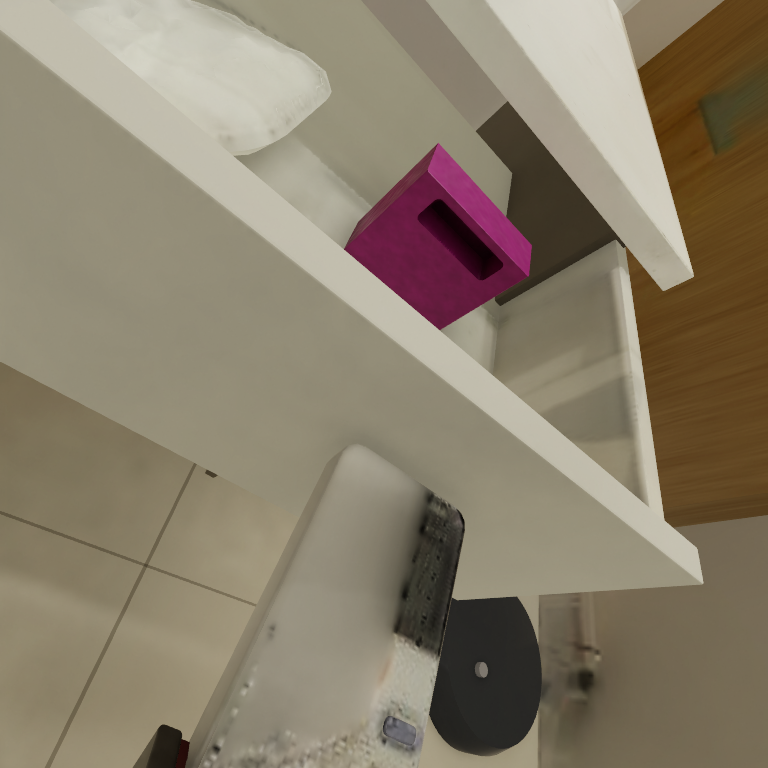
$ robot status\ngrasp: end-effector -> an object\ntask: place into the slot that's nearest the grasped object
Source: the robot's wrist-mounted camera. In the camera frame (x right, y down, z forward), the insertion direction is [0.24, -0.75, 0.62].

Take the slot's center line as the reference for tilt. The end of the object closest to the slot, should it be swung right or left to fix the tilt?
It should be swung left.

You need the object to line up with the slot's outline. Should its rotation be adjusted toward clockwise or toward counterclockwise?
It should be adjusted toward clockwise.

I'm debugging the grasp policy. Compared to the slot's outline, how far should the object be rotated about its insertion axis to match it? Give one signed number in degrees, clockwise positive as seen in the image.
9°

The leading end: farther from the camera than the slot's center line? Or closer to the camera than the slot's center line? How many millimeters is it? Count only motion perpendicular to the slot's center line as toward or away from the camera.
0.7 mm closer

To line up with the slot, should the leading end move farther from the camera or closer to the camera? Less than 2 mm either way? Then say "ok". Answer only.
ok

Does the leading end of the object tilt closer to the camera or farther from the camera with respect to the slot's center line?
Farther

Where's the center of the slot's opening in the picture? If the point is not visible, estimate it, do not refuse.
[461, 242]

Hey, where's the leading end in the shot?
[400, 482]

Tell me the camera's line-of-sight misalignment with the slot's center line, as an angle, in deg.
34

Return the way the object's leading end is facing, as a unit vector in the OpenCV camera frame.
[0.29, -0.68, 0.67]

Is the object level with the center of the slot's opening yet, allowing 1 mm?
No

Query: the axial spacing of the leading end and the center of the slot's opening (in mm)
155.8

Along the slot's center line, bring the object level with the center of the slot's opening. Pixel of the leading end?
[462, 241]
